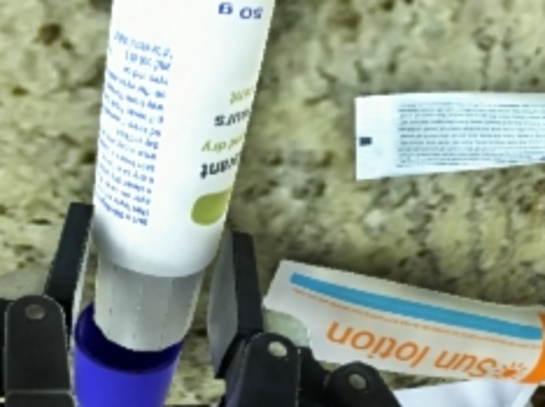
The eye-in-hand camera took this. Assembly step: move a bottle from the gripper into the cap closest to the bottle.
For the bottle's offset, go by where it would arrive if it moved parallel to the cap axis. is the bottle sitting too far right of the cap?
yes

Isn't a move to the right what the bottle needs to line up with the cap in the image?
No

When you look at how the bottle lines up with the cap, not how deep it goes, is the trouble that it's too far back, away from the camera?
Yes

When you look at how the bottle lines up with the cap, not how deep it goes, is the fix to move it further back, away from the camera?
No

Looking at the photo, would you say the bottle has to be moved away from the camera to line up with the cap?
No
